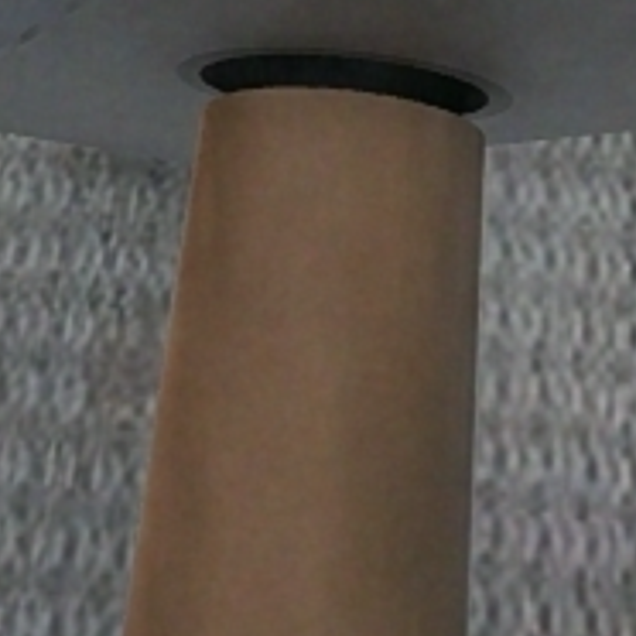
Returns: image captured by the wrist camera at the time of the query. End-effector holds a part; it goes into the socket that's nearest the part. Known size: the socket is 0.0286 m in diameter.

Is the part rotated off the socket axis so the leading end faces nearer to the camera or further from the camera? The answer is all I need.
Further
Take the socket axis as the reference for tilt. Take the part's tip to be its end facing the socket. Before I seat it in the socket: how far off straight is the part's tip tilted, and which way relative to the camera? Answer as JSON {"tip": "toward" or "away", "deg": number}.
{"tip": "away", "deg": 4}
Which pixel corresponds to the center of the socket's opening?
(342, 91)
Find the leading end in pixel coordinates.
(341, 127)
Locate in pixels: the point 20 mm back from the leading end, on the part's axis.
(321, 341)
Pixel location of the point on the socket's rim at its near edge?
(345, 56)
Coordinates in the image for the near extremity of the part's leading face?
(345, 88)
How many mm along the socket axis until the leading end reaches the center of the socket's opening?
3.6 mm
